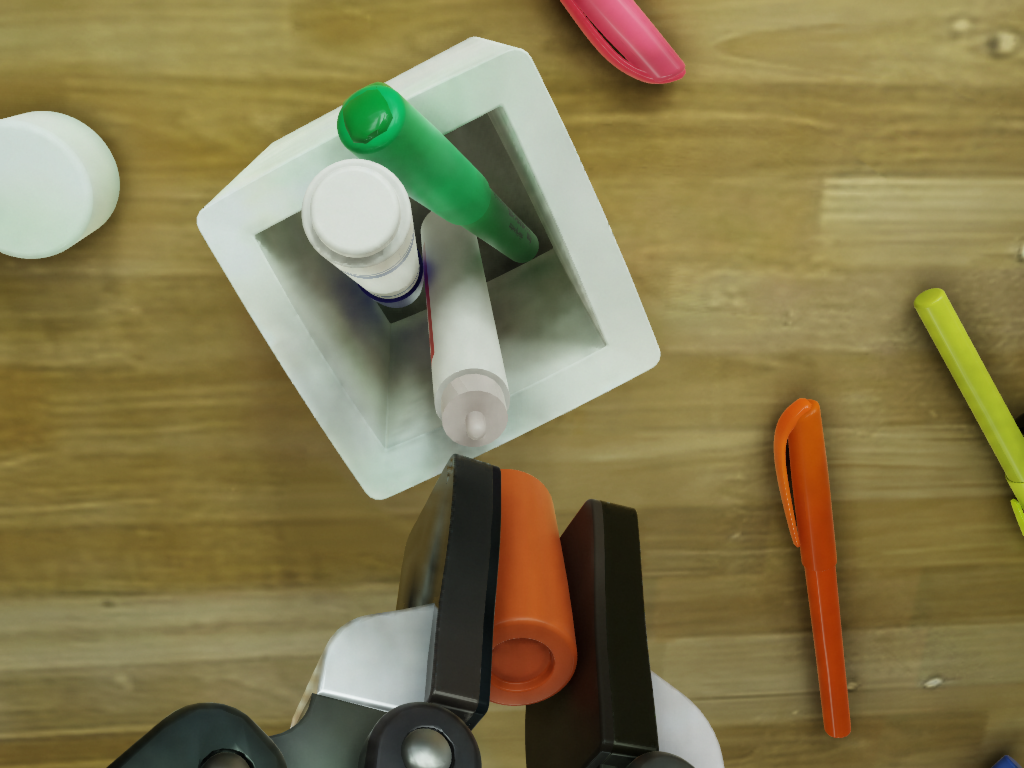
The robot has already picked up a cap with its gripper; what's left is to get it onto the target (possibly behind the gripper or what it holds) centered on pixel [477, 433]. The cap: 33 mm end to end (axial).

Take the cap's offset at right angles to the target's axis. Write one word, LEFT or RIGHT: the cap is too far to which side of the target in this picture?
RIGHT

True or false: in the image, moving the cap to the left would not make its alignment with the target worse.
True

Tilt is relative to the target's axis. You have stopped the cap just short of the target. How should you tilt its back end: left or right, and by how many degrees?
Right, 2°

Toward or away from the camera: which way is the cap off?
Away from the camera

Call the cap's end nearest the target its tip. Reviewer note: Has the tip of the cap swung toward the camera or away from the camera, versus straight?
The tip has swung 6° toward the camera.
